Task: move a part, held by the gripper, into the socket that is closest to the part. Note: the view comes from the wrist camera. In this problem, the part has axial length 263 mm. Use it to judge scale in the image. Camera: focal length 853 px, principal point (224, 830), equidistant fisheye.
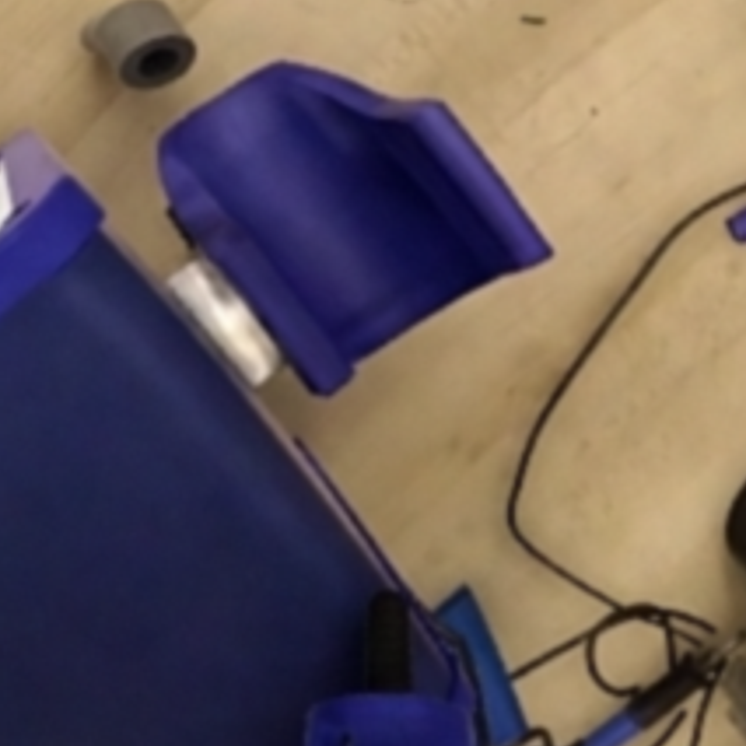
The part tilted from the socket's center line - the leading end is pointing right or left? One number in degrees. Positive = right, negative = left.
21
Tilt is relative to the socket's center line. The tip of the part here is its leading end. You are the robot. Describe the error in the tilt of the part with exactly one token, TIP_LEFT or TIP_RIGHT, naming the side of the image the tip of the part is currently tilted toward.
TIP_RIGHT
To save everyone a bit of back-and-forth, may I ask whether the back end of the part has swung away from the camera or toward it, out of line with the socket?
Toward
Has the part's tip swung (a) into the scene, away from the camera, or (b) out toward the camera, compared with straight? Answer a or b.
a
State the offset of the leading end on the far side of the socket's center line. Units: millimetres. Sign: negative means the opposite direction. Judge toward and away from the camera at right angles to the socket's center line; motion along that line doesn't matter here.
4.4
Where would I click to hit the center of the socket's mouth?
(158, 63)
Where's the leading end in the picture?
(388, 593)
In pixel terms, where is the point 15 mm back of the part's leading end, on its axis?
(388, 667)
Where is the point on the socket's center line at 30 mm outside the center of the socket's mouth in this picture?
(211, 148)
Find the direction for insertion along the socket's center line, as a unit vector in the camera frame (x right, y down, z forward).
[-0.39, -0.91, -0.13]
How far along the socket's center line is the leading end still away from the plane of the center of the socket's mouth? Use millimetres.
133.1 mm
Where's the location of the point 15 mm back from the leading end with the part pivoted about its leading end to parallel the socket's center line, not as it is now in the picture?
(418, 664)
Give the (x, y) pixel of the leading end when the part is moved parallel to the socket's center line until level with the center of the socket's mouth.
(131, 89)
